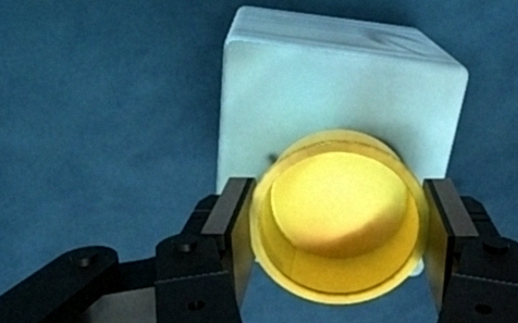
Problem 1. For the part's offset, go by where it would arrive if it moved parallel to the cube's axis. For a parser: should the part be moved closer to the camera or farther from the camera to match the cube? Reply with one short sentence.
It should be moved closer to the camera.
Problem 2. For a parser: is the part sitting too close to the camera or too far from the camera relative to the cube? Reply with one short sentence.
It is too far from the camera.
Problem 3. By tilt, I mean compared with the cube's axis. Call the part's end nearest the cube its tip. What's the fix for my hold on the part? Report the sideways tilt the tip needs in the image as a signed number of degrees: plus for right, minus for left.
-5°
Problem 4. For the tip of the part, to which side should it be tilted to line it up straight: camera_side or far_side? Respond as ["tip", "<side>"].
["tip", "camera_side"]
